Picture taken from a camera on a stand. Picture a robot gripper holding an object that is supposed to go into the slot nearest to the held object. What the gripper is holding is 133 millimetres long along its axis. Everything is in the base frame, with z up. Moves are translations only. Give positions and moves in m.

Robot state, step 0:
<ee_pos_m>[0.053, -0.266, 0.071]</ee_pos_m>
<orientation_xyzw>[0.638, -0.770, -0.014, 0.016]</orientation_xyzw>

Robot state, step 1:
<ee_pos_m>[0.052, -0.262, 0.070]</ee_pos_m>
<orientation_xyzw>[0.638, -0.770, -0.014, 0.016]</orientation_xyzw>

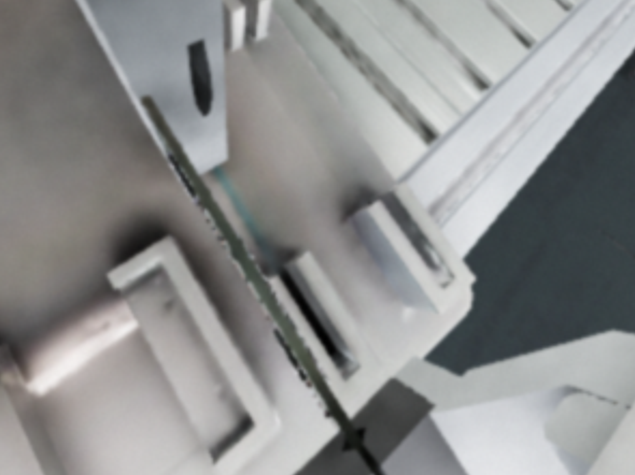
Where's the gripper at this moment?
[0.052, -0.262, 0.070]
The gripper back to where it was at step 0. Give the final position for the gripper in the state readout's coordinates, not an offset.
[0.053, -0.266, 0.071]
